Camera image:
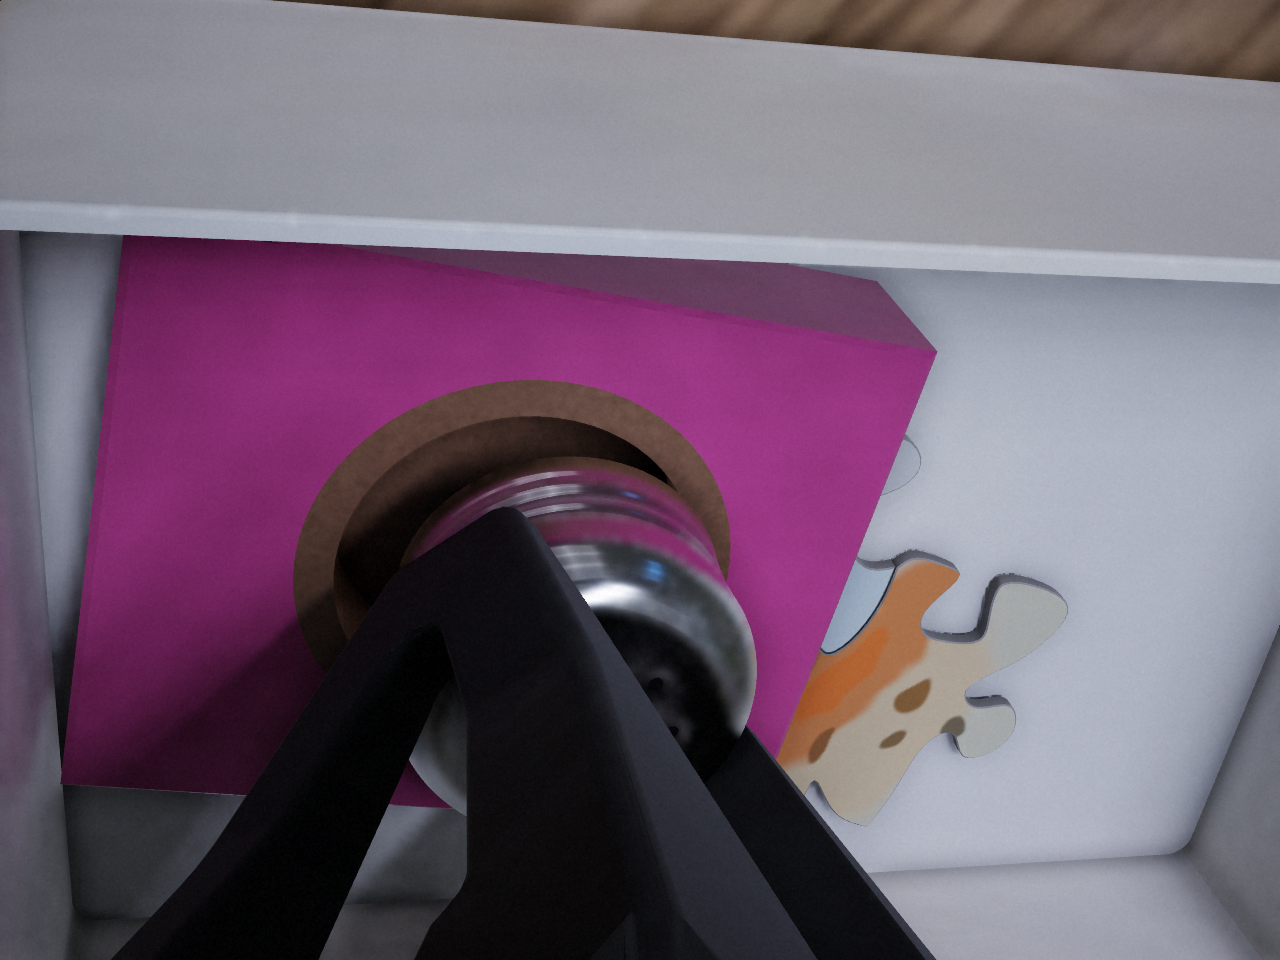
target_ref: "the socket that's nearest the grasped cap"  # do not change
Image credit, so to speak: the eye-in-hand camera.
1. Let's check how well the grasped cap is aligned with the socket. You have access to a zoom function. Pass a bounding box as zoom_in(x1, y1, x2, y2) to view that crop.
zoom_in(130, 210, 870, 950)
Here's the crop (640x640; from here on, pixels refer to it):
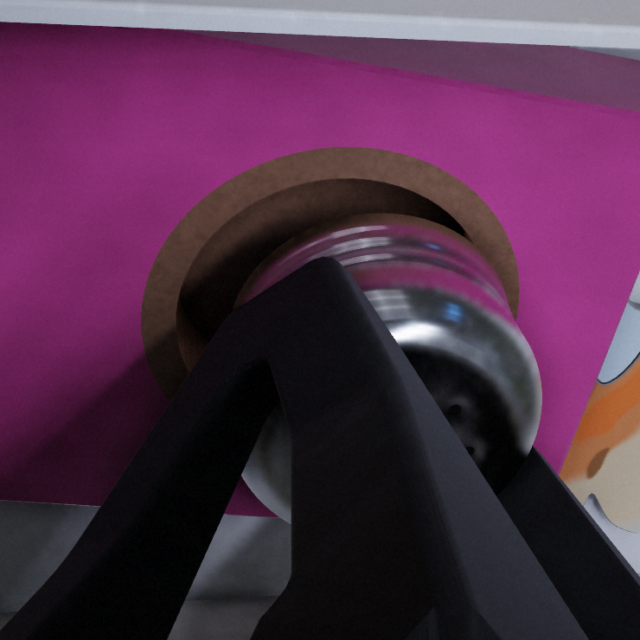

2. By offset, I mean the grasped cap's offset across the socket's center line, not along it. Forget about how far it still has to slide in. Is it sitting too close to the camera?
No

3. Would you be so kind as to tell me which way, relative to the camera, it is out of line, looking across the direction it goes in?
Away from the camera

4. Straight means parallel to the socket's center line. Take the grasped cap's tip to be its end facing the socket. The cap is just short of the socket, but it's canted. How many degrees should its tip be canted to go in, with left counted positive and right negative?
+2.1°

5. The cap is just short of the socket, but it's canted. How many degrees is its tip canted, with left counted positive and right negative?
-2.1°

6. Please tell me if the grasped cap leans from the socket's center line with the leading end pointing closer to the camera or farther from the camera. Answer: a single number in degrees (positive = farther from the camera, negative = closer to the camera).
-0.9

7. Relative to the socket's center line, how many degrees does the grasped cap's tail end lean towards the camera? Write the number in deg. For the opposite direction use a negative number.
-0.9
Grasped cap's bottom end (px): [370, 333]
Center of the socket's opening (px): [335, 316]
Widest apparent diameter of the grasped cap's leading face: 282 px
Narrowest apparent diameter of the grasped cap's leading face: 225 px
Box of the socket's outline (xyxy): [177, 179, 487, 439]
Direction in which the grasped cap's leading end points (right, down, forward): [-0.17, -0.52, 0.83]
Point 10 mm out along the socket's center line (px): [347, 366]
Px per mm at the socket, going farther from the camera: 6.9
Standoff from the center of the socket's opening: 1.5 mm
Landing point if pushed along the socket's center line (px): [368, 326]
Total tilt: 2.2°
